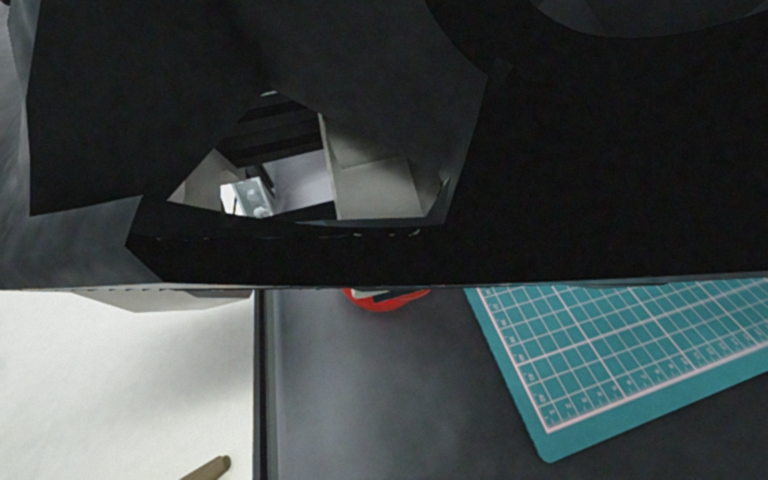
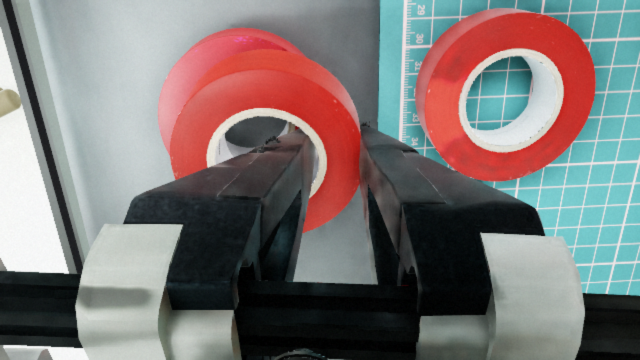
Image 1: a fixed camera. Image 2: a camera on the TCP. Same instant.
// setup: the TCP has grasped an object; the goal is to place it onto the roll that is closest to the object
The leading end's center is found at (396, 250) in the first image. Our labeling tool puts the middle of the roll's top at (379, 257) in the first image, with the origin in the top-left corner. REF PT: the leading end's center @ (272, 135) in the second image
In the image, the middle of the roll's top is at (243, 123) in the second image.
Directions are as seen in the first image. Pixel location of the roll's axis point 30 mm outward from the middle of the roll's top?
(380, 232)
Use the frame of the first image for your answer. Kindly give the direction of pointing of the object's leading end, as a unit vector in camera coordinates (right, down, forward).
[-0.01, 0.36, 0.93]
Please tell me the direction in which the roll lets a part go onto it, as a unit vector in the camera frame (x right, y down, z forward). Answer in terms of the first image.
[-0.02, 0.49, 0.87]
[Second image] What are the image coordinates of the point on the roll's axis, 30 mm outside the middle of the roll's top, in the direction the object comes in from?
(235, 154)
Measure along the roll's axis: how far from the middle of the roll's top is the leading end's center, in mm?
8.3 mm
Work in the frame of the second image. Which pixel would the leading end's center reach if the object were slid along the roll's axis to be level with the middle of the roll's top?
(273, 127)
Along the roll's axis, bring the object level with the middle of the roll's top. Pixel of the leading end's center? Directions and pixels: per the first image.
(395, 256)
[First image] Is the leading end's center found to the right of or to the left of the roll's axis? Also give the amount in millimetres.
Right, 10.2 mm
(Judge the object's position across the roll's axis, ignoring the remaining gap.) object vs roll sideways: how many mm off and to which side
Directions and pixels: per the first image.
10.2 mm, right
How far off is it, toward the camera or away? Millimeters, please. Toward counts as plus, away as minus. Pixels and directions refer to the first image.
-1.7 mm
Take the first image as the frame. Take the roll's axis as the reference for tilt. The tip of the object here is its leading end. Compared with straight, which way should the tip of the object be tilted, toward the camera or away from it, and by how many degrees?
Toward the camera, 8°
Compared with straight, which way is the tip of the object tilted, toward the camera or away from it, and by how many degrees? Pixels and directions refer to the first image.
Away from the camera, 8°
